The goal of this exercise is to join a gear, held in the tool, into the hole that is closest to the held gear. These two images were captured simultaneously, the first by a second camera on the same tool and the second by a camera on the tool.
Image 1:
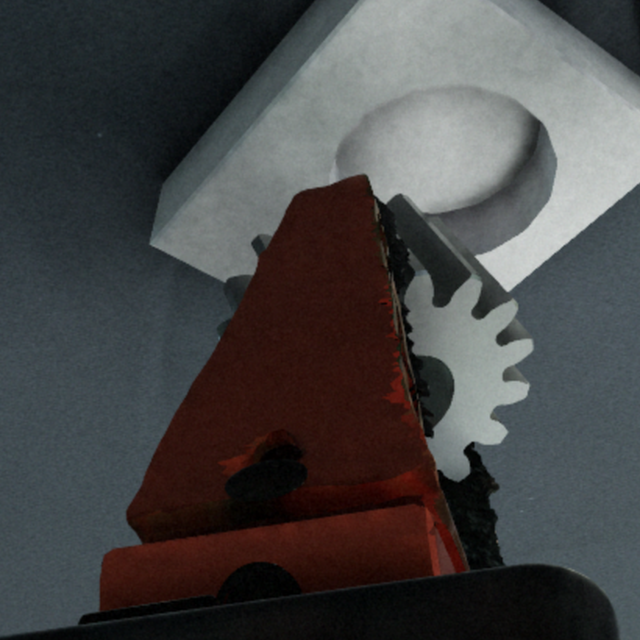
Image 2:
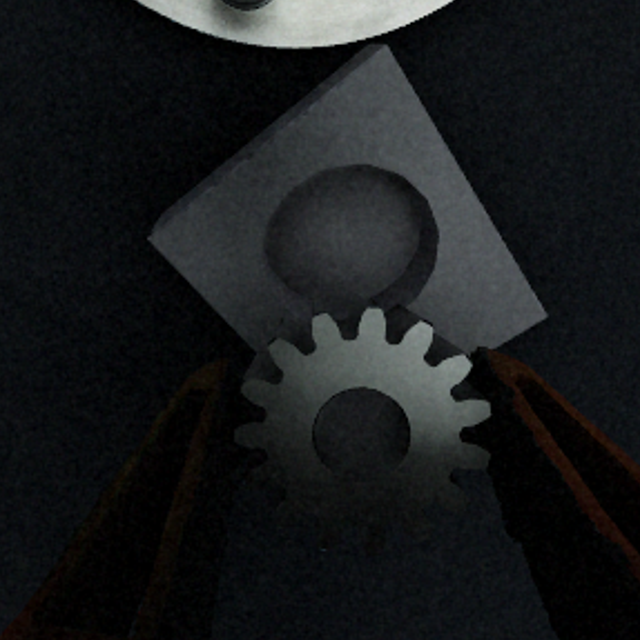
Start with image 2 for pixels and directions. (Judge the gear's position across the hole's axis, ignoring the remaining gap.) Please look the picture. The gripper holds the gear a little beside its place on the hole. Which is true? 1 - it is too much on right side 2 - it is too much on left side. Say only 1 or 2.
2
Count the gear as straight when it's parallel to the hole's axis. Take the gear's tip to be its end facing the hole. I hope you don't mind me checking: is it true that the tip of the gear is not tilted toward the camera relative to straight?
Yes
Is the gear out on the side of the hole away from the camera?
Yes
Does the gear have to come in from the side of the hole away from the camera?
Yes
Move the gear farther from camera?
No
